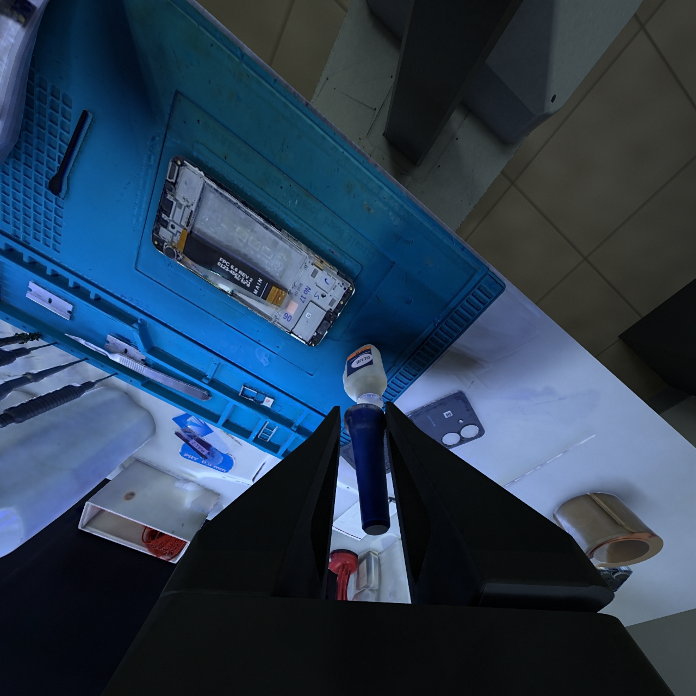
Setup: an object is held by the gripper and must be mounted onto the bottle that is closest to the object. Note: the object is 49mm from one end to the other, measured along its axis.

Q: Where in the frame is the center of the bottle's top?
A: [369, 403]

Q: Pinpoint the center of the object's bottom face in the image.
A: [364, 417]

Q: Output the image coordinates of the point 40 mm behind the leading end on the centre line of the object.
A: [374, 501]

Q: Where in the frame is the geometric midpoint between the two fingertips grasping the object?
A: [362, 412]

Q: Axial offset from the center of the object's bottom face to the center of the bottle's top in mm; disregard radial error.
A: 23.9 mm

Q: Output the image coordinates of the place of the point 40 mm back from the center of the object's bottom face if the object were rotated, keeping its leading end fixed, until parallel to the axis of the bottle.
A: [367, 494]

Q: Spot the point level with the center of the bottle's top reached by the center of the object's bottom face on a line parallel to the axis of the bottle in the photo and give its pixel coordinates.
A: [363, 391]

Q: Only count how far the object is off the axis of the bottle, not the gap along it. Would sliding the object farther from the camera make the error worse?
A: No

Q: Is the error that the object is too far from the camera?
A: No

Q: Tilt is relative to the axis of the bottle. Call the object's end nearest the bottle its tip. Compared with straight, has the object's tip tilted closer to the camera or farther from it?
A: Closer to the camera.

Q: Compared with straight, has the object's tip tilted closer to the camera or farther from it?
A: Closer to the camera.
